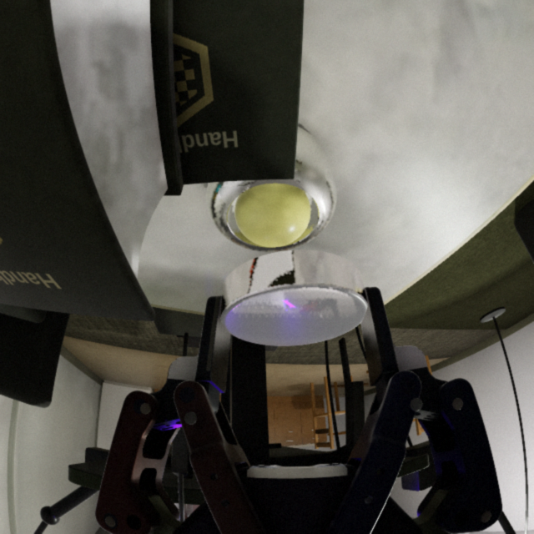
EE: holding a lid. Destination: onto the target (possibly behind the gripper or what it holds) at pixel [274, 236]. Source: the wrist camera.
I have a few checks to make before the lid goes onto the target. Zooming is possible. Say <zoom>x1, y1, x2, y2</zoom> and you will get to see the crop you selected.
<zoom>200, 190, 420, 410</zoom>
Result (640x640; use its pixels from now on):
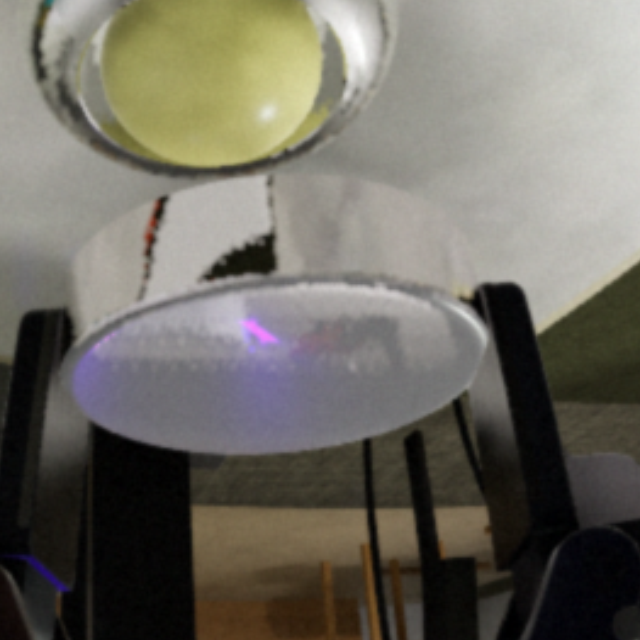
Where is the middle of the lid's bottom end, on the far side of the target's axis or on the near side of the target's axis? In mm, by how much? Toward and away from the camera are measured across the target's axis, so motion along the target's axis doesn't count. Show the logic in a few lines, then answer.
Leading end at x=270, y=300, target at x=216, y=136
Gap along the axis ≈ 32.2 mm
Pushed straight on, it lands at x=253, y=141
Its miss has a component of 8.6 px to the far side
Scale that way ≈ 3.66 px/mm
Offset = 8.6 / 3.66 = 2.3 mm
Answer: far side, 2.3 mm
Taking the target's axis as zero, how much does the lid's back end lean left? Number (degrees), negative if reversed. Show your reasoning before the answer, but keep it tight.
Leading end at x=270, y=300
10 mm back along its center line: x=275, y=359
If it were straight, that would be at x=275, y=359
The difference has a component of 0.7 px left
At about 6.71 px/mm, that's 0.7 / 6.71 = 0.1 mm
Its back end leans asin(0.1 / 10) = 1° that way, so its leading end points right
Answer: 1
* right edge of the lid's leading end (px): x=467, y=283
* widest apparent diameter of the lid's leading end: 407 px
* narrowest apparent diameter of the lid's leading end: 204 px
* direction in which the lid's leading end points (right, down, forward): [-0.03, -0.82, 0.57]
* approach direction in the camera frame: [-0.04, -0.82, 0.57]
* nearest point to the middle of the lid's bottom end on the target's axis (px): x=227, y=296
